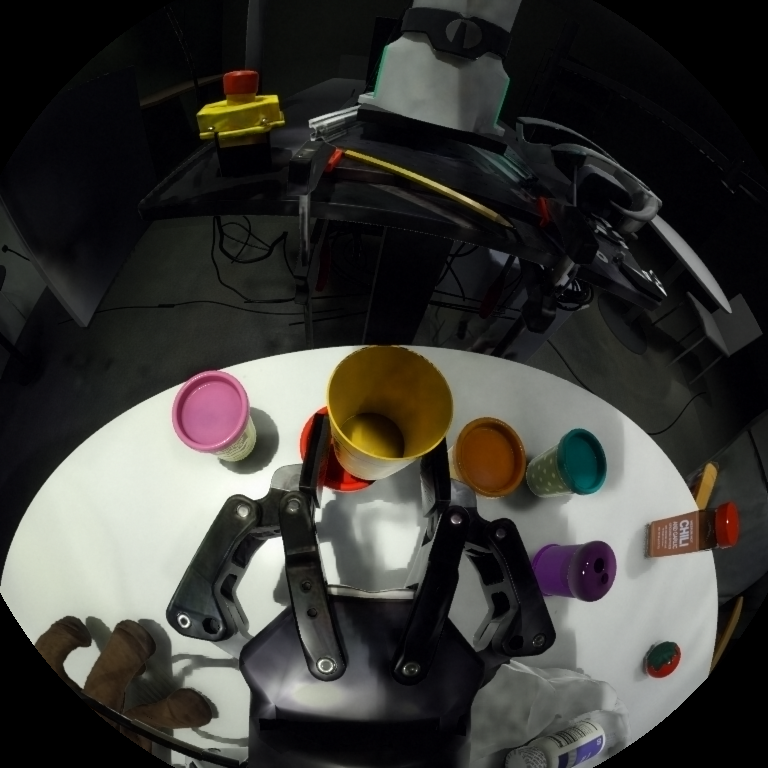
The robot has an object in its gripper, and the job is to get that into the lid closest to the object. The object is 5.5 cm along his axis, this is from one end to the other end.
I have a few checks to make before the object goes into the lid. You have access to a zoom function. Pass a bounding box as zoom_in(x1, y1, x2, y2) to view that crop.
zoom_in(250, 350, 450, 550)
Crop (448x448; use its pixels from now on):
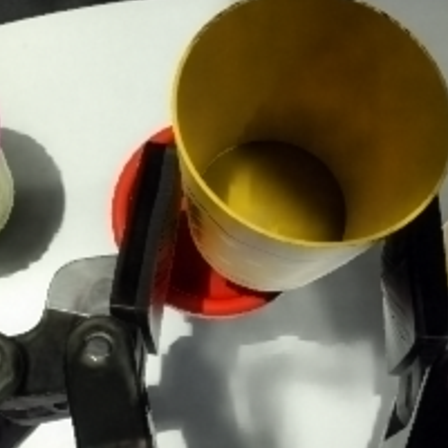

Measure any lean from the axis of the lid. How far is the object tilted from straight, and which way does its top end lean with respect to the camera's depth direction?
2.7 degrees, top end away from the camera

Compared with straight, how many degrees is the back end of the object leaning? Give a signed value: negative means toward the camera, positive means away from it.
+2.7°

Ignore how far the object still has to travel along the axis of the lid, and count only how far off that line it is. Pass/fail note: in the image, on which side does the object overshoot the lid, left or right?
Right

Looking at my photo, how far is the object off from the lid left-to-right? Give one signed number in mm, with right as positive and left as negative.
+12 mm

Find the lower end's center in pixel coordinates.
[268, 214]

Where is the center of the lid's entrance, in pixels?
[216, 211]

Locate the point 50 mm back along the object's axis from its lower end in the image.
[313, 119]

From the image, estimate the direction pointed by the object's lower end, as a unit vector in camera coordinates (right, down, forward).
[-0.19, 0.49, 0.85]

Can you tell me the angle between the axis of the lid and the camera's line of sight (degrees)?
16.1°

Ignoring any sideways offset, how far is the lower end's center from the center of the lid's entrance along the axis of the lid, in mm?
9 mm

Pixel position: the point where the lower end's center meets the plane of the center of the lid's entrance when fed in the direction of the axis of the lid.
[264, 223]

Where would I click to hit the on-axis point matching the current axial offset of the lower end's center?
[218, 201]
